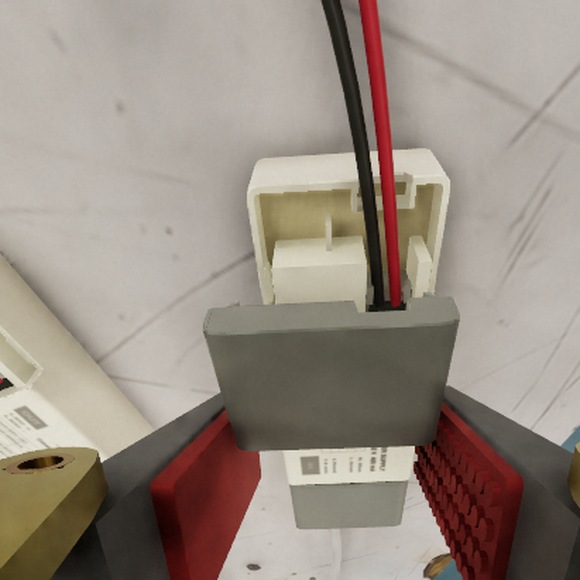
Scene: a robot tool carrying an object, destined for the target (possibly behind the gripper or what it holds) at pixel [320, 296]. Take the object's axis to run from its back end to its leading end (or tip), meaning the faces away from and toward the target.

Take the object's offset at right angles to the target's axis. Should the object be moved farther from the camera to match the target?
No
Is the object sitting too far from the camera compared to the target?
Yes
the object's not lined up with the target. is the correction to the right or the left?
to the left
